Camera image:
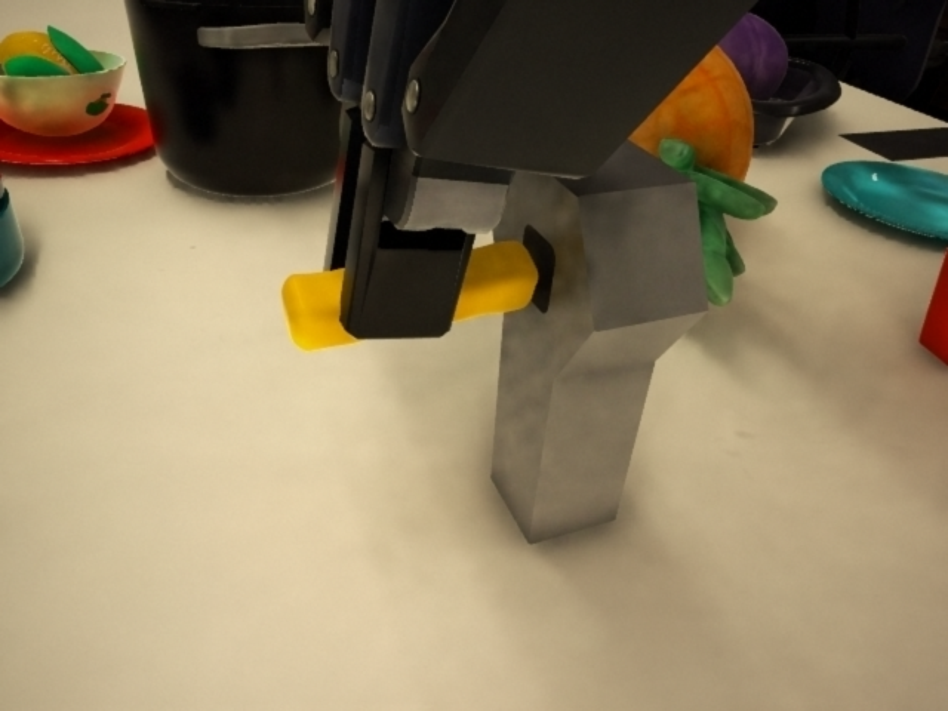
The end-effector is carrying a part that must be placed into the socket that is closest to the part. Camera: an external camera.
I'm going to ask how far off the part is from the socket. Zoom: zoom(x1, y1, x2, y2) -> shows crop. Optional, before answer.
zoom(420, 180, 600, 360)
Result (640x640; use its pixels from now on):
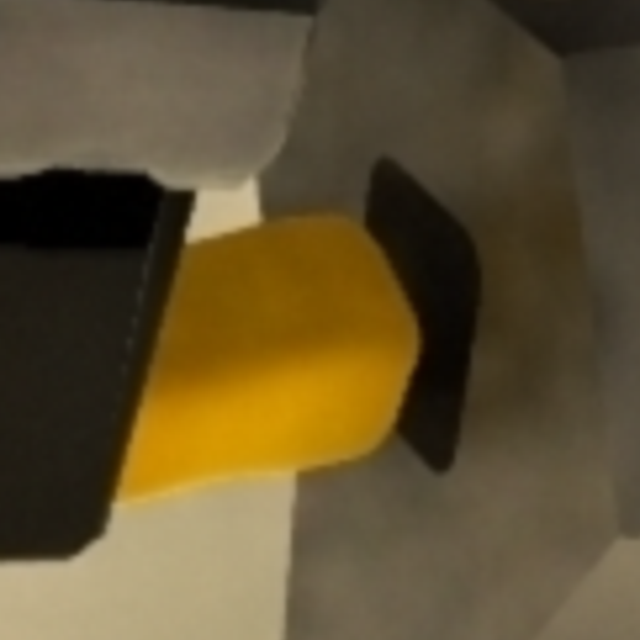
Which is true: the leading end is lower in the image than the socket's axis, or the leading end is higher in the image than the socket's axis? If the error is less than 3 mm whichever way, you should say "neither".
neither
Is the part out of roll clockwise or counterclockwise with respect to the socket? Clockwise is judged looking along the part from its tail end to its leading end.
clockwise
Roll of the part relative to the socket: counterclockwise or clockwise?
clockwise
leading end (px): (390, 329)
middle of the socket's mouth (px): (413, 316)
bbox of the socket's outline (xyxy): [348, 137, 486, 496]
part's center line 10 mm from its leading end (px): (238, 356)
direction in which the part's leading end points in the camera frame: [0.93, -0.20, 0.32]
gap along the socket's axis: 1.6 mm
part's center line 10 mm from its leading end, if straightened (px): (238, 353)
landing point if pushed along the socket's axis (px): (414, 326)
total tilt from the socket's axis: 1°
